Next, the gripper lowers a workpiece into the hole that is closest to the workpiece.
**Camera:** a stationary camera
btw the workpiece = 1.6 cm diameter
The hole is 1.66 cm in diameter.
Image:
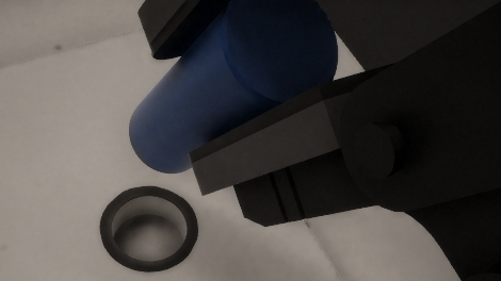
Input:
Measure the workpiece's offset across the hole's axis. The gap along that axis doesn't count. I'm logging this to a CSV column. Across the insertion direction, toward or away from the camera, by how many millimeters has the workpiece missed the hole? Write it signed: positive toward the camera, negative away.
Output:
-9
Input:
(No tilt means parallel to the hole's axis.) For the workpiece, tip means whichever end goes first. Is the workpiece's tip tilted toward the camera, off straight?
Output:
No.
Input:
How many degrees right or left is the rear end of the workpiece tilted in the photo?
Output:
15° right.
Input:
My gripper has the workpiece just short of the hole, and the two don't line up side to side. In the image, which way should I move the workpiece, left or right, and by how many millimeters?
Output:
Left, 2 mm
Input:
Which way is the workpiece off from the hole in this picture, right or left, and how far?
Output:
Right, 2 mm
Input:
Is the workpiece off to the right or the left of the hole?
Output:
It's off to the right.
